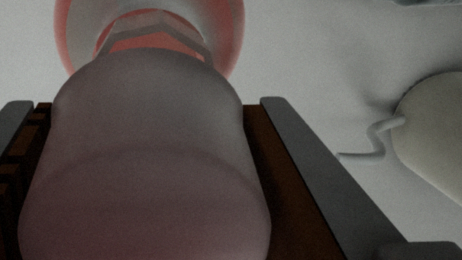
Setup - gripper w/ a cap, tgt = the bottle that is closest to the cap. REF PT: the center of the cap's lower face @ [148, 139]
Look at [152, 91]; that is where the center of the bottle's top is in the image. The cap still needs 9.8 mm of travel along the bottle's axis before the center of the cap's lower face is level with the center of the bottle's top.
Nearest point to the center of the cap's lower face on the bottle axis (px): [153, 109]

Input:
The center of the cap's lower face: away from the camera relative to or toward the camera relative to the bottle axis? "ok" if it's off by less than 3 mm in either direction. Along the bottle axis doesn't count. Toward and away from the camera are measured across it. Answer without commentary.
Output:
Away

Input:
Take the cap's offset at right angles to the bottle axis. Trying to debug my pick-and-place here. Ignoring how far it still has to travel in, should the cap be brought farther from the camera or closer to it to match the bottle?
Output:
Closer
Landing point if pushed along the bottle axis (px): [147, 118]
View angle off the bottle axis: 17°
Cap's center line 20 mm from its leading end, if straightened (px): [149, 205]

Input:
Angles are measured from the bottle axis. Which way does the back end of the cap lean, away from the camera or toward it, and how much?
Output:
Away from the camera, 12 degrees.

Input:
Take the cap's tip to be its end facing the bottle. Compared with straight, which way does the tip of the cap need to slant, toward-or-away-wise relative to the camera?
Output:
Away from the camera
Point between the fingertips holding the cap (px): [148, 144]
